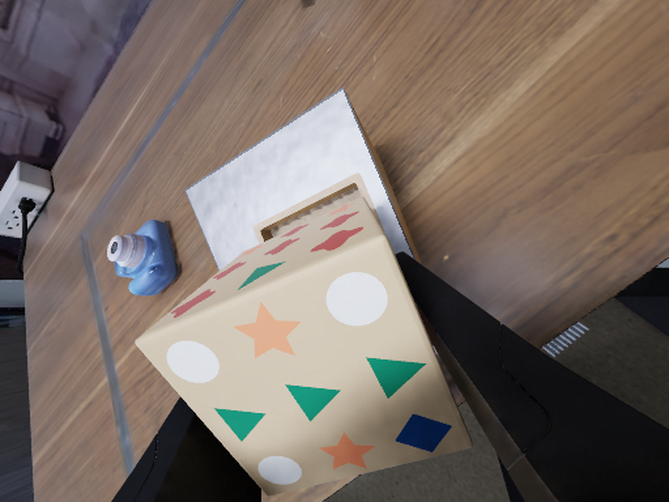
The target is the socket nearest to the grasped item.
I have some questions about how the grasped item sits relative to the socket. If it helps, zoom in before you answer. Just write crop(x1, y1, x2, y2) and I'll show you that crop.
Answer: crop(130, 90, 530, 490)
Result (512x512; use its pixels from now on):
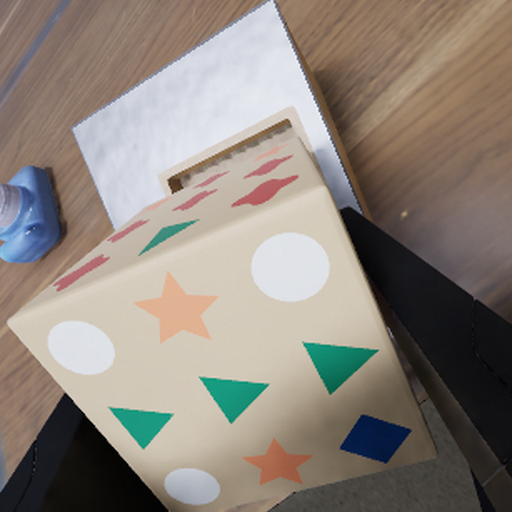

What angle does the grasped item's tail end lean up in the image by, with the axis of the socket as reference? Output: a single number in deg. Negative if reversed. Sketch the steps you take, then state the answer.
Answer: Leading end at (255, 245)
50 mm back along its center line: (237, 363)
If it were straight, that would be at (176, 311)
The difference has a component of 49.4 px down in the image
At about 4.9 px/mm, that's 49.4 / 4.9 = 10.1 mm
Its tail end leans asin(10.1 / 50) = 12° that way, so its leading end points up in the image
Final answer: -12

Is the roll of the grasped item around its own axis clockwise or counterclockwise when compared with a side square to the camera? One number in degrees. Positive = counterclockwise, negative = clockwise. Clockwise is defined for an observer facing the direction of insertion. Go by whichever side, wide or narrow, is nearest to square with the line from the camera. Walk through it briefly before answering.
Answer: Across its leading end, its midline runs from (185, 274) to (332, 214)
Square to the camera, that would run from (174, 233) to (336, 258)
So it's rolled about 33° counterclockwise
Final answer: +33

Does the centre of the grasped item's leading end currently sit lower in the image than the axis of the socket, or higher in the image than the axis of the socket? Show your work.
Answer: Leading end at (255, 245), socket at (251, 217)
Gap along the axis ≈ 17.4 mm
Pushed straight in, it lands at (268, 234)
Its miss has a component of 16.3 px down in the image
Scale that way ≈ 2.46 px/mm
Offset = 16.3 / 2.46 = 6.6 mm
Final answer: lower

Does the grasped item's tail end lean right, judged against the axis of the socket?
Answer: yes

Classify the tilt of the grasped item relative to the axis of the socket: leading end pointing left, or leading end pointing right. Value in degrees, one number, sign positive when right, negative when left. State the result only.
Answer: -13

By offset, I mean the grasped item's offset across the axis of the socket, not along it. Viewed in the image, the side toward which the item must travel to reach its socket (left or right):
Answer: Left

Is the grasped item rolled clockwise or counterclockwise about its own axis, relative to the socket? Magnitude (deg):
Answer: 1 degree clockwise

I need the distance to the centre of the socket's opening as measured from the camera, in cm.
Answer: 12.4 cm

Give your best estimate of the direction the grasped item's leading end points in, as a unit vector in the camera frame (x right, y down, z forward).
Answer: [0.05, -0.33, 0.94]

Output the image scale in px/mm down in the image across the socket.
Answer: 2.5

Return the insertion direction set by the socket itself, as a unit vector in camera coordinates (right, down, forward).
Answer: [0.28, -0.13, 0.95]
